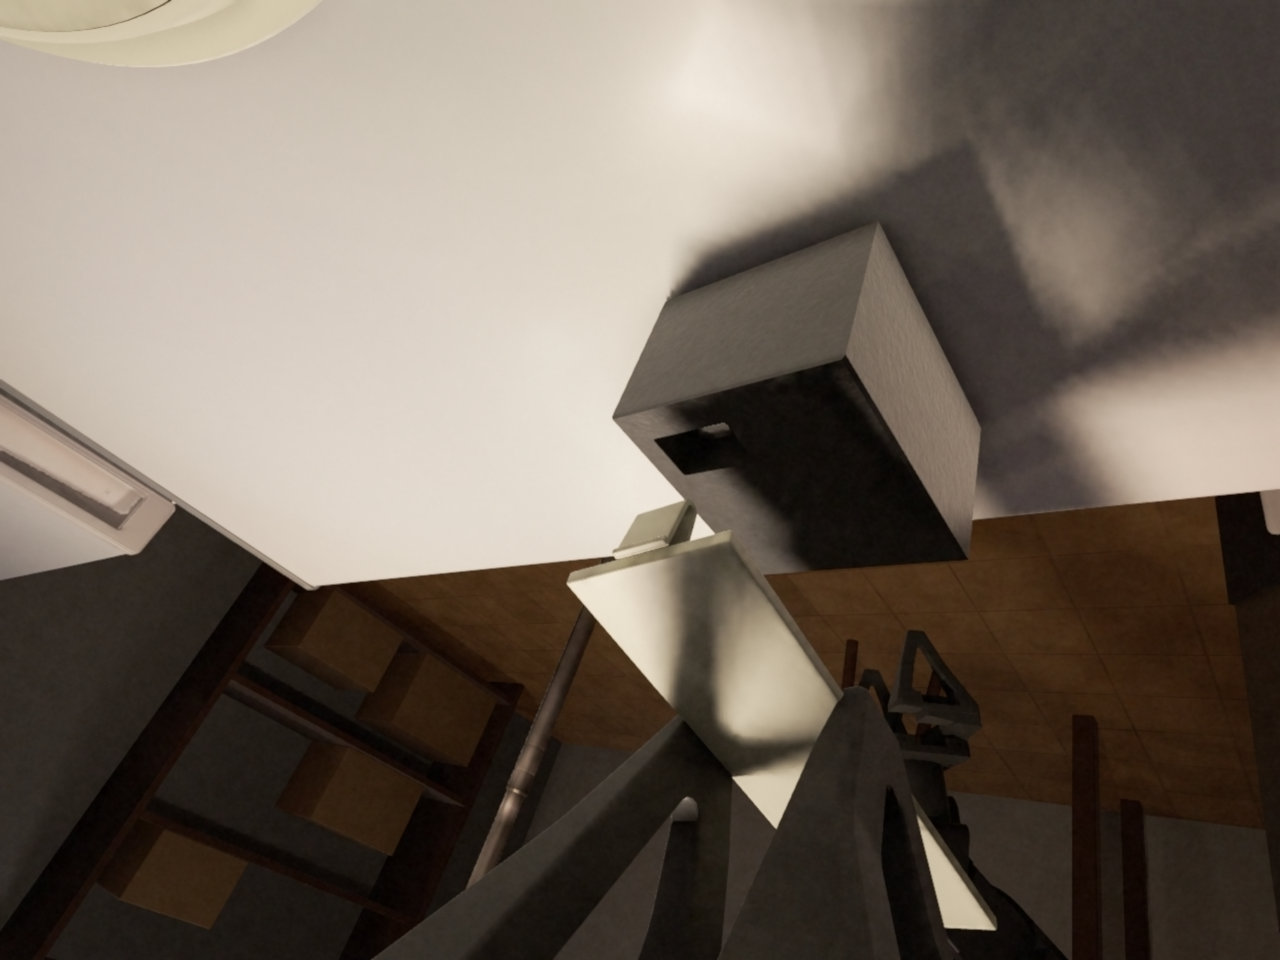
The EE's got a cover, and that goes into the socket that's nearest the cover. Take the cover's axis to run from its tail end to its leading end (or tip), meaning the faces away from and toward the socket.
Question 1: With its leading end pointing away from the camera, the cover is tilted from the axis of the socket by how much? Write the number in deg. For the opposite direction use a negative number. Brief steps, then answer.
Leading end at (668, 510)
10 mm back along its center line: (651, 555)
If it were straight, that would be at (648, 563)
The difference has a component of 7.5 px nearer to the camera
At about 3.18 px/mm, that's 7.5 / 3.18 = 2.4 mm
Its tail end leans asin(2.4 / 10) = 14° that way, so its leading end points further from the camera
So: +14
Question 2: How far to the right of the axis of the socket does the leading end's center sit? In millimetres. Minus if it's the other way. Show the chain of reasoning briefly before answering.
Leading end at (668, 510), socket at (703, 450)
Gap along the axis ≈ 13.5 mm
Pushed straight in, it lands at (692, 445)
Its miss has a component of 12.2 px to the left
Scale that way ≈ 6.05 px/mm
Offset = 12.2 / 6.05 = 2.0 mm
So: -2.0
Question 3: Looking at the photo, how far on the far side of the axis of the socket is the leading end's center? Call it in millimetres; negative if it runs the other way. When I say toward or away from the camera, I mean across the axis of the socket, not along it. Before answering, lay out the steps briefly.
Leading end at (668, 510), socket at (703, 450)
Gap along the axis ≈ 13.5 mm
Pushed straight in, it lands at (692, 445)
Its miss has a component of 1.6 px nearer to the camera
Scale that way ≈ 3.65 px/mm
Offset = 1.6 / 3.65 = 0.4 mm
So: -0.4
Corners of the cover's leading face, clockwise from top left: (638, 509), (688, 494), (699, 510), (649, 525)
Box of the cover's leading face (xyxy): [638, 494, 699, 525]
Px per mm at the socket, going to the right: 6.0
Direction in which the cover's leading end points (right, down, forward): [0.27, -0.63, 0.73]
